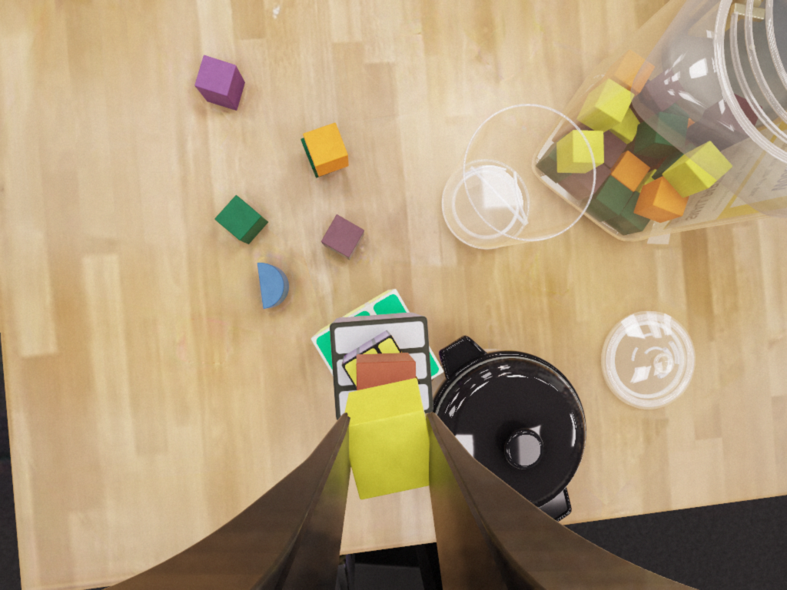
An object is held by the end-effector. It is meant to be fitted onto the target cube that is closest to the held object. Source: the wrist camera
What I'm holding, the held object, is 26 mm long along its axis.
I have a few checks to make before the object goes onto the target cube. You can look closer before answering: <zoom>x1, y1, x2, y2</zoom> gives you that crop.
<zoom>320, 320, 480, 480</zoom>
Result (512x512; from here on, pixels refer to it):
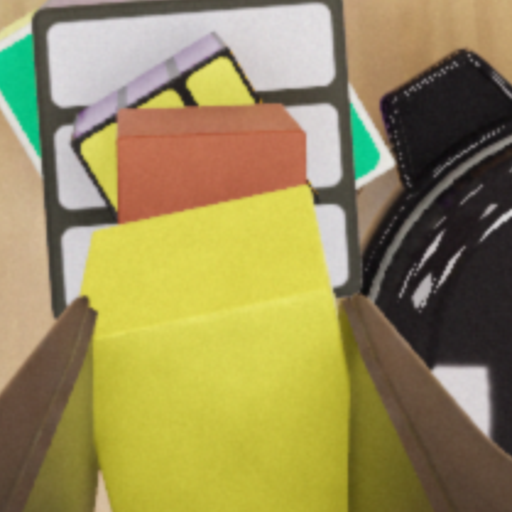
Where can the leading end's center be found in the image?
[224, 306]
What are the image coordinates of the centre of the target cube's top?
[214, 229]
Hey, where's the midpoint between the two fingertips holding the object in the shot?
[210, 321]
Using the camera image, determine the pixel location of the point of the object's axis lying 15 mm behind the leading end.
[225, 377]
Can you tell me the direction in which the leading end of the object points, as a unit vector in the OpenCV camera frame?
[-0.02, -0.19, 0.98]
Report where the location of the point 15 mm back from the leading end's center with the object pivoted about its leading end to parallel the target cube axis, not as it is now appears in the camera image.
[235, 351]
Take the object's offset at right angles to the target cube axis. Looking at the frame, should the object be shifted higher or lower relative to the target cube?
Higher
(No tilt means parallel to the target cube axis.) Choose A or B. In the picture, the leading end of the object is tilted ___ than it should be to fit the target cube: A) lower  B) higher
B
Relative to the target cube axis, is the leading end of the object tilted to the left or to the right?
Right
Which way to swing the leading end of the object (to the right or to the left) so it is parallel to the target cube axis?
Left
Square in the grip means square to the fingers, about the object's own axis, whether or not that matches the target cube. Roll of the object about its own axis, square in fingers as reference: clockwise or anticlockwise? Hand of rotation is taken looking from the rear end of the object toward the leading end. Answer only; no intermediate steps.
Anticlockwise
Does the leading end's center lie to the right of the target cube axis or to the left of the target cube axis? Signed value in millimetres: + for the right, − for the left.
0
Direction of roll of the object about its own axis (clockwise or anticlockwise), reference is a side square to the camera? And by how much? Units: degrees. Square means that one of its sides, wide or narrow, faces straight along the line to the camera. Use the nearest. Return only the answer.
11° anticlockwise
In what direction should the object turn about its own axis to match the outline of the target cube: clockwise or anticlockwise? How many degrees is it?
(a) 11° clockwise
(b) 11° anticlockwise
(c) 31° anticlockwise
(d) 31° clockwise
a
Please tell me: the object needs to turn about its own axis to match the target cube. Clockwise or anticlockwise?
Clockwise
